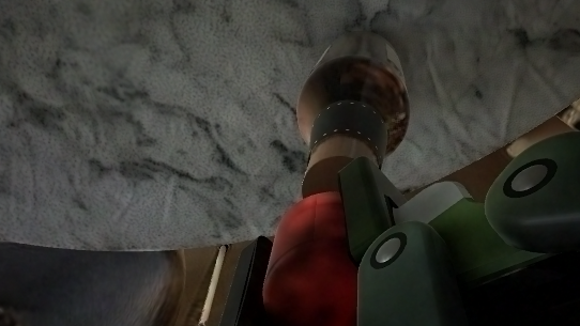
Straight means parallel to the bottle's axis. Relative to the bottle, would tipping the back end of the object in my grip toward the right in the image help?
No
